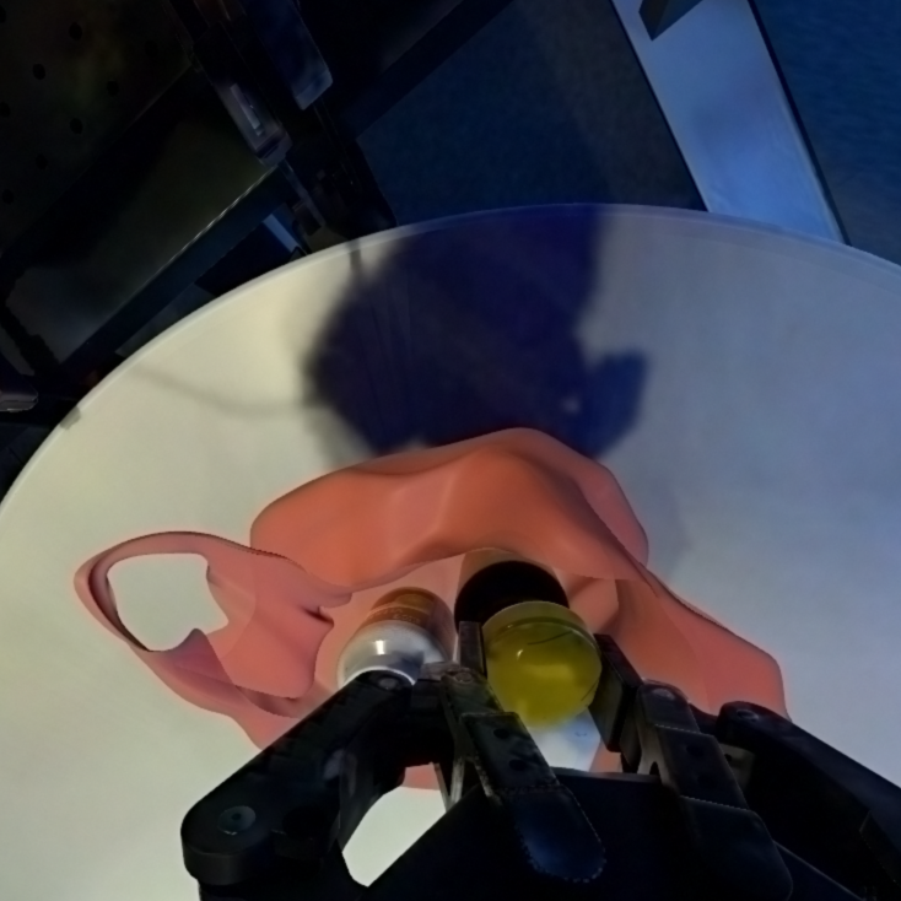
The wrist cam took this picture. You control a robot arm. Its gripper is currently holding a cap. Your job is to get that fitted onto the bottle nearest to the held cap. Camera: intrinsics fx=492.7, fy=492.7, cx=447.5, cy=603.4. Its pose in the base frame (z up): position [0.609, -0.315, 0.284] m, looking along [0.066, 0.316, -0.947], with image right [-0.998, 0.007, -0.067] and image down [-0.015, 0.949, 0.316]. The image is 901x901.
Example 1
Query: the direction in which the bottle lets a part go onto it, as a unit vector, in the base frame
[0.00, 0.00, -1.00]

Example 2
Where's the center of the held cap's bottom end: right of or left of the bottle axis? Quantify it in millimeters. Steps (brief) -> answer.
Leading end at (532, 653), bottle at (514, 640)
Gap along the axis ≈ 22.8 mm
Pushed straight on, it lands at (527, 628)
Its miss has a component of 14.3 px right
Scale that way ≈ 2.66 px/mm
Offset = 14.3 / 2.66 = 5.4 mm
Final answer: right, 5.4 mm

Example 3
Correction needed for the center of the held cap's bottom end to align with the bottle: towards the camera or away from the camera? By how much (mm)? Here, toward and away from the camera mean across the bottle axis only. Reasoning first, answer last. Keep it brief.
Leading end at (532, 653), bottle at (514, 640)
Gap along the axis ≈ 22.8 mm
Pushed straight on, it lands at (527, 628)
Its miss has a component of 9.6 px towards the camera
Scale that way ≈ 2.45 px/mm
Offset = 9.6 / 2.45 = 3.9 mm
Final answer: away, 3.9 mm

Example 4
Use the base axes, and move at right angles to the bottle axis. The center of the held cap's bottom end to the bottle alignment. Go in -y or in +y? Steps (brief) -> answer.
Move right ≈ -5.4 mm, along [-0.98, -0.21, 0.00]
Move away from the camera ≈ 3.9 mm, along [-0.21, 0.98, 0.00]
y: -5.4 × -0.21 + 3.9 × 0.98 = 5.0 mm
Final answer: +y

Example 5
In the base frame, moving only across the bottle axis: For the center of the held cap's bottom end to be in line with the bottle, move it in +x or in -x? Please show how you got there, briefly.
Move right ≈ -5.4 mm, along [-0.98, -0.21, 0.00]
Move away from the camera ≈ 3.9 mm, along [-0.21, 0.98, 0.00]
x: -5.4 × -0.98 + 3.9 × -0.21 = 4.5 mm
Final answer: +x

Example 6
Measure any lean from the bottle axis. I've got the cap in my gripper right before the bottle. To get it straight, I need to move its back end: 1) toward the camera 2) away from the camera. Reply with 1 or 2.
1

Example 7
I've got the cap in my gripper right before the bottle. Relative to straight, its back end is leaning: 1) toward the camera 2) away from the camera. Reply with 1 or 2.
2

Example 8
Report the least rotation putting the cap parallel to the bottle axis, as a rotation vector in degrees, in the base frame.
[10, 2, 0]

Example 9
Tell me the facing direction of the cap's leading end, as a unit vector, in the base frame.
[0.04, -0.18, -0.98]
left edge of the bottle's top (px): (473, 648)
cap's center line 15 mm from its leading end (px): (538, 681)
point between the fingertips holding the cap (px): (529, 653)
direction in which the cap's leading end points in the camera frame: [0.03, -0.48, 0.88]
